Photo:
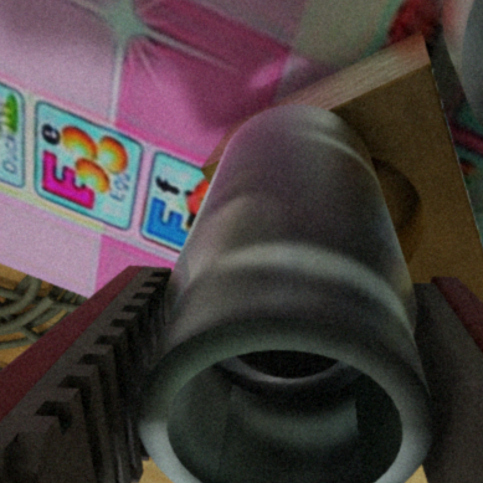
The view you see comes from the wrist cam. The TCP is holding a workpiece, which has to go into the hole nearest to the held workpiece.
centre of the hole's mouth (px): (347, 227)
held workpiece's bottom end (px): (295, 187)
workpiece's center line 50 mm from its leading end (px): (289, 314)
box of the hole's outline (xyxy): [273, 153, 424, 287]
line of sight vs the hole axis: 29.2°
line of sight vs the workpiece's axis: 21.1°
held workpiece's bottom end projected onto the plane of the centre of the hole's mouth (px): (297, 181)
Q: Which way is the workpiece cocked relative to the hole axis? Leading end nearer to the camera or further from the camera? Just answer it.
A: further
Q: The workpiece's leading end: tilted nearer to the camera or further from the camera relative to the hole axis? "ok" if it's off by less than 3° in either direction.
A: further
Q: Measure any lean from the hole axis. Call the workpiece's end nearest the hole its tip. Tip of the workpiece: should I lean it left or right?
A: Right.
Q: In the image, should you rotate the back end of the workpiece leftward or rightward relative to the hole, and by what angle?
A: Leftward, 6.6°
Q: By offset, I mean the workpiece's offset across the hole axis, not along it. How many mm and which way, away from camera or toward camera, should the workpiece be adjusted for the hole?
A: 9.0 mm away from the camera.
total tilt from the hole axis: 8.3°
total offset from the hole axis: 0.0166 m
